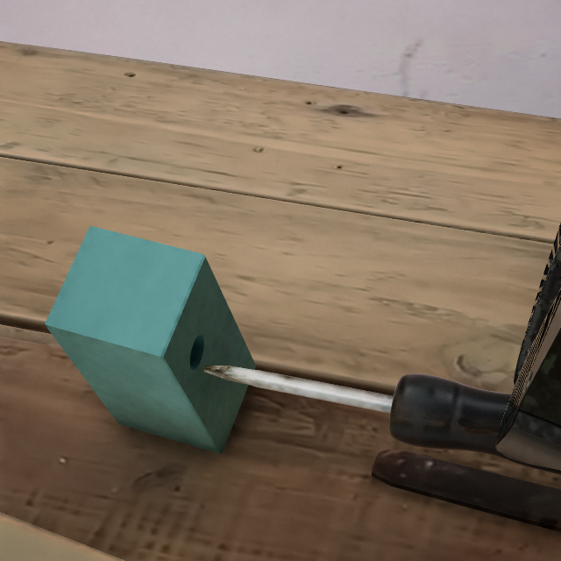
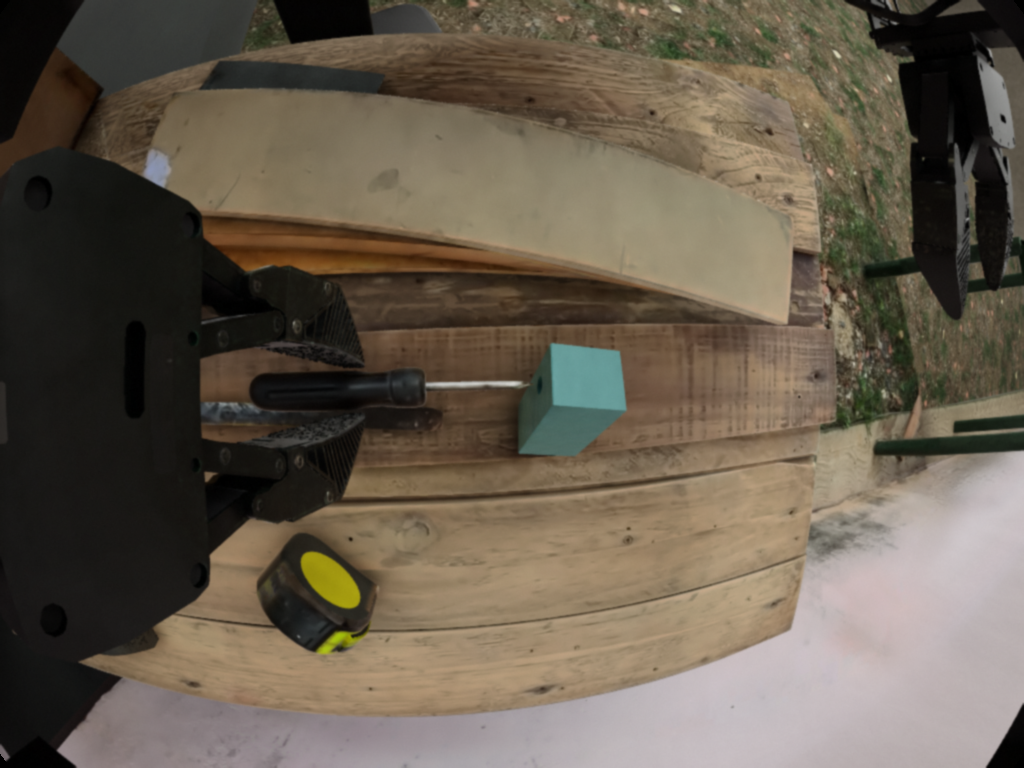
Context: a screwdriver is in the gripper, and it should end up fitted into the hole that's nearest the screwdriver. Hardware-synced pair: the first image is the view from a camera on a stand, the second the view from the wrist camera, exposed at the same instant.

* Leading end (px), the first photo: [204, 368]
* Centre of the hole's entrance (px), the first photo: [197, 352]
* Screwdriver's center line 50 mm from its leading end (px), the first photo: [385, 404]
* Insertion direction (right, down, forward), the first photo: [-0.93, -0.23, 0.30]
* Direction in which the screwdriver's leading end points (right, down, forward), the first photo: [-0.96, -0.17, 0.22]
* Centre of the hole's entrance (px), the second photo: [539, 385]
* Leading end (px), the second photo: [533, 384]
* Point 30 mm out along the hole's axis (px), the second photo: [477, 379]
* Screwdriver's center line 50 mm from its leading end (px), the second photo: [430, 386]
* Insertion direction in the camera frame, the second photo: [0.98, 0.09, 0.17]
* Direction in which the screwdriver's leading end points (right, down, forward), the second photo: [0.99, -0.02, 0.16]
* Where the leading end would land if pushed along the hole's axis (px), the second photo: [537, 384]
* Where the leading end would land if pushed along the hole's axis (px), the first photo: [197, 366]
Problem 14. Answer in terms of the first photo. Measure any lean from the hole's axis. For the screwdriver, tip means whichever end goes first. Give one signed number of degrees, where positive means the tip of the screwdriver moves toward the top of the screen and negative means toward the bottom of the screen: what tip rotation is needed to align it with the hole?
4
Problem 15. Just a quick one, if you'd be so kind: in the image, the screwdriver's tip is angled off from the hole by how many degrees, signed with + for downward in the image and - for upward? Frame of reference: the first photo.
+4°
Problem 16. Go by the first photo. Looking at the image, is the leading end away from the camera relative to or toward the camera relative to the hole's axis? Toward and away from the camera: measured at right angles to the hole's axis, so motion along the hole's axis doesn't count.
Away
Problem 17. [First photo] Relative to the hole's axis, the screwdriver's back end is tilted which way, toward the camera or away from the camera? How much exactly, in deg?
Away, 4°
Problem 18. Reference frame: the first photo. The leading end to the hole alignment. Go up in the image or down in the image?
Up
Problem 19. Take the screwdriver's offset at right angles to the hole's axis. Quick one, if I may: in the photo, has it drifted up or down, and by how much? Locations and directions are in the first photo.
Down, 4 mm
